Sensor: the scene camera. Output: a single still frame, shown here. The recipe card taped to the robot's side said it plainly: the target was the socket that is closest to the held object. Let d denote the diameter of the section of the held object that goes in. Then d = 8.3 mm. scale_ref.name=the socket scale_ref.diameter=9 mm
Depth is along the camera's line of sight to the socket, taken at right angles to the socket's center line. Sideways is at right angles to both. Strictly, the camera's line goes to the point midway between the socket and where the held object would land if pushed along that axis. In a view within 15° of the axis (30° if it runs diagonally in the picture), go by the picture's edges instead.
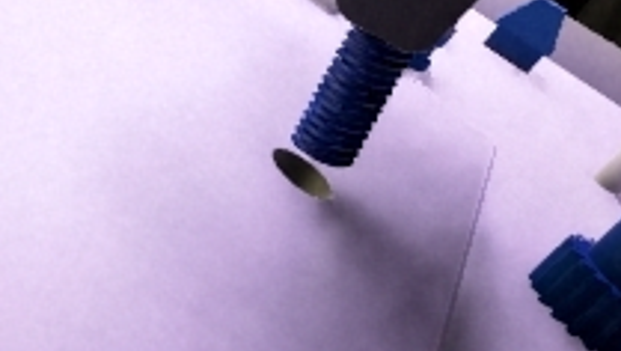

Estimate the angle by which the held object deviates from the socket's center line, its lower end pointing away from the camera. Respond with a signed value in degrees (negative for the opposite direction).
-0.6
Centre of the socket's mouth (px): (302, 172)
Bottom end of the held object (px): (320, 151)
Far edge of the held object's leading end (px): (327, 142)
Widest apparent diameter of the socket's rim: 72 px
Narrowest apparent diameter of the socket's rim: 26 px
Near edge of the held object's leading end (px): (313, 160)
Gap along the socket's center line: 3.9 mm
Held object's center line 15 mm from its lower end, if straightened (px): (393, 62)
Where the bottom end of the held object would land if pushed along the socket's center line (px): (303, 172)
